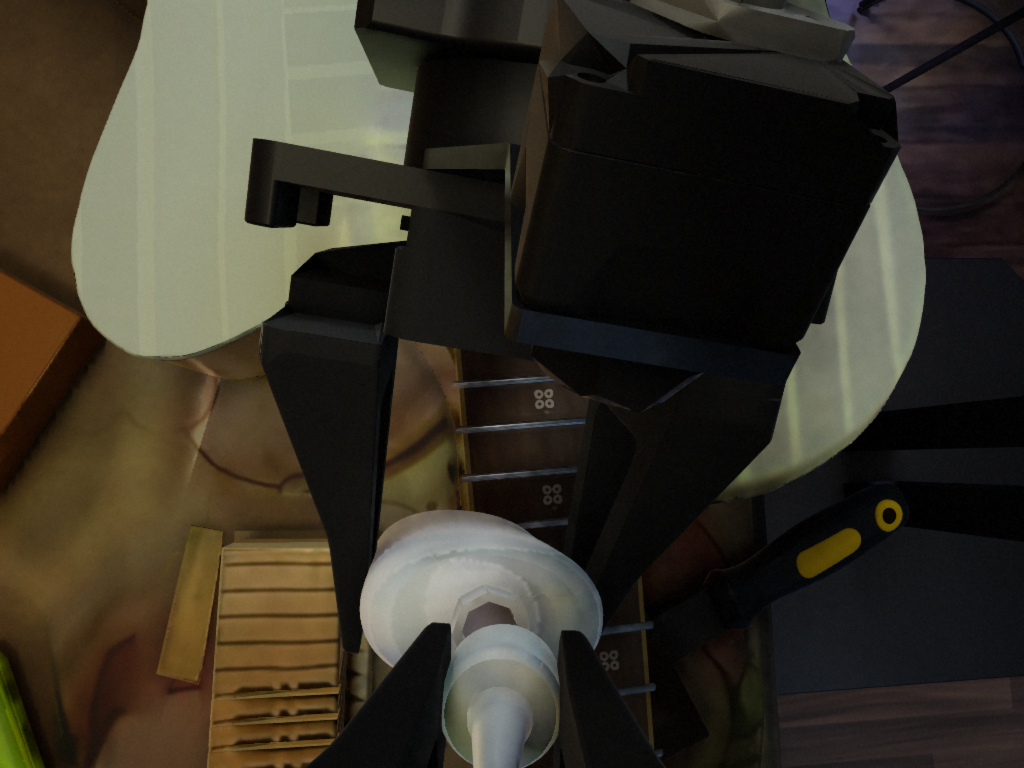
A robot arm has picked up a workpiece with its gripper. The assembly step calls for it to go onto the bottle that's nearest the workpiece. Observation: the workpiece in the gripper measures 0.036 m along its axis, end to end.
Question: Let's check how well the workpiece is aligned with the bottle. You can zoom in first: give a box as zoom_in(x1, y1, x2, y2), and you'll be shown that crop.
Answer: zoom_in(370, 508, 630, 768)
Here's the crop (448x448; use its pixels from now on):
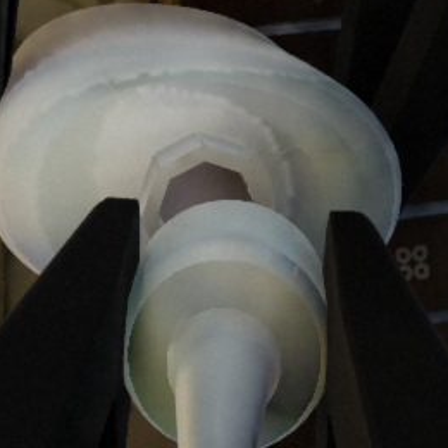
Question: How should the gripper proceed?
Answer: Swing the workpiece's back end 9 degrees right and 5 degrees up in the image, pivoting on its leading end. Shift the workpiece 4 mm up in the image. Then push it straight on.
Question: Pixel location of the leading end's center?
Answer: [229, 298]
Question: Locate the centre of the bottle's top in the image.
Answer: [208, 212]
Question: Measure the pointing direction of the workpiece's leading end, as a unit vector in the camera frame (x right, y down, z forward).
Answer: [0.02, 0.01, 1.00]
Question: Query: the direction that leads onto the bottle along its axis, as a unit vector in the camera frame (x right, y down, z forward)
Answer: [-0.13, 0.10, 0.99]
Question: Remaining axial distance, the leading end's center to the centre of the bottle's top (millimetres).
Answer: Hard to tell from nearly end-on: roughly 9 to 23 mm. A side view would settle it.
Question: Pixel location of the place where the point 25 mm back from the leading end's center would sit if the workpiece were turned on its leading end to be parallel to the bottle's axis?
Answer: [275, 409]
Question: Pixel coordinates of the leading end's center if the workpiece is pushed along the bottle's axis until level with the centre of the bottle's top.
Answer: [212, 257]
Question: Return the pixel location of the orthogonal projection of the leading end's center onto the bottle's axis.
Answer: [225, 248]
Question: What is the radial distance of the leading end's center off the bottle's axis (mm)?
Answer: 4 mm
